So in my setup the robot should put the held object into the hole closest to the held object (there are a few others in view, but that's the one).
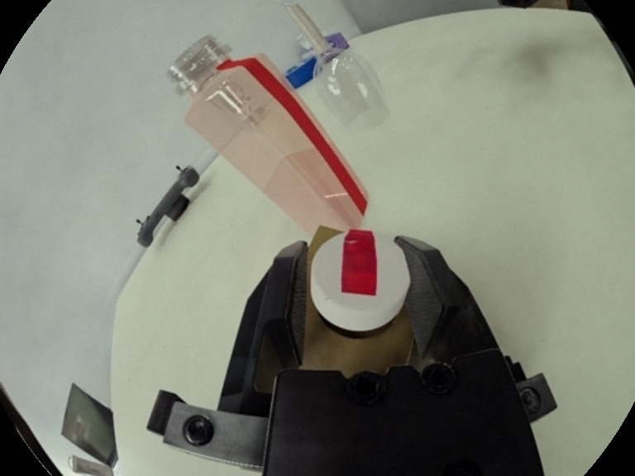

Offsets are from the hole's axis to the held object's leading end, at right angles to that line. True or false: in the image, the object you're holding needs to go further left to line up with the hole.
False
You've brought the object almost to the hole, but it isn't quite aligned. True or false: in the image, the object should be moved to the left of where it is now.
False
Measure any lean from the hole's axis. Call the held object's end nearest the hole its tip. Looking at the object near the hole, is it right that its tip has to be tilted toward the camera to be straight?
No
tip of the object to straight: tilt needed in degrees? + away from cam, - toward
+7°
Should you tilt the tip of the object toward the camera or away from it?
away
